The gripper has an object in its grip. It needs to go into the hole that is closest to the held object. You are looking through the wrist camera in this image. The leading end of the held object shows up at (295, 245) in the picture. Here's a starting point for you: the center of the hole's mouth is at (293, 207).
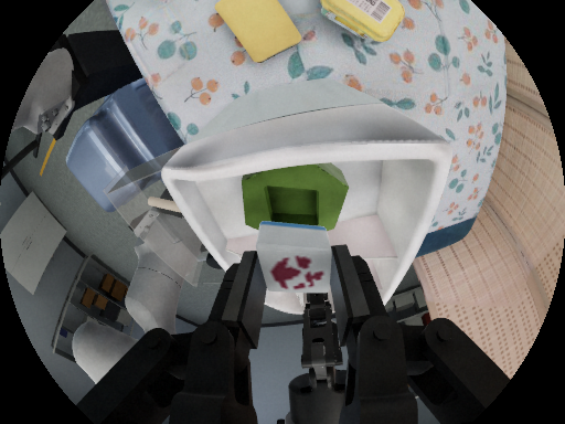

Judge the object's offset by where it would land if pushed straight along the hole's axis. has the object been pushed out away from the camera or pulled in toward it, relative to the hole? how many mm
pulled in toward the camera, 3.2 mm

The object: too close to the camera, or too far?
Too close

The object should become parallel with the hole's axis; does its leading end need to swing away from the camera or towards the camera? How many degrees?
towards, 12 deg
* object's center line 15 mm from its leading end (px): (296, 267)
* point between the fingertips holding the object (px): (296, 273)
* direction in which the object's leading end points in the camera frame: [0.02, -0.52, 0.86]
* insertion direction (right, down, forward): [0.00, -0.68, 0.73]
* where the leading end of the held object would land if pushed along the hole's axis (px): (293, 204)
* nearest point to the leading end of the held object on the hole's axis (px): (296, 249)
